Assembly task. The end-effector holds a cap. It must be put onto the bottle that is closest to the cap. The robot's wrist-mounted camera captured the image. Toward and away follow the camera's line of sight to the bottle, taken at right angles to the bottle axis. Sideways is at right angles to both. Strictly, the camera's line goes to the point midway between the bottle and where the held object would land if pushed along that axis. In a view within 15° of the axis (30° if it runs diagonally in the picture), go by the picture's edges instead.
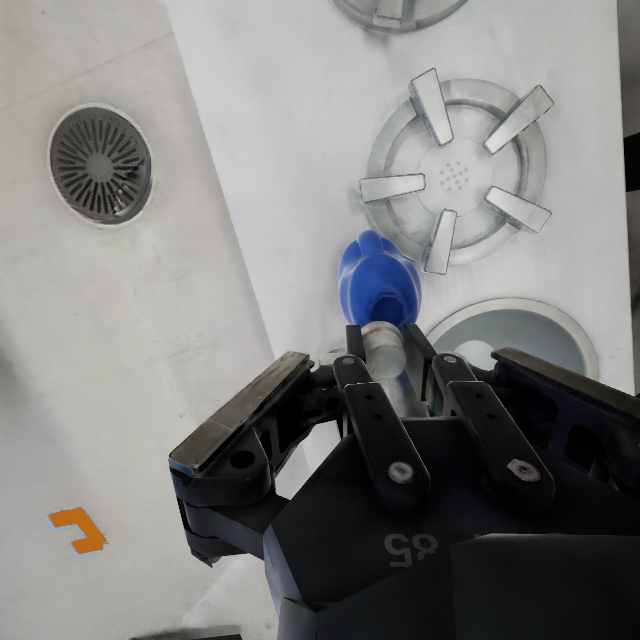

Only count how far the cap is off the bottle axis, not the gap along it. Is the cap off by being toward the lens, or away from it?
Away from the lens, 12.7 mm.
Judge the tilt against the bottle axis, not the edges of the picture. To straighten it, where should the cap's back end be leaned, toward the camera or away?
It should be leaned toward the camera.
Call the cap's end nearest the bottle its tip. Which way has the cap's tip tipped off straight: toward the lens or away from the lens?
Toward the lens, by 5.8°.
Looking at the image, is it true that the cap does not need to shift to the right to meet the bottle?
No
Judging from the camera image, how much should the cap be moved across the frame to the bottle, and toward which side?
10.5 mm toward the right
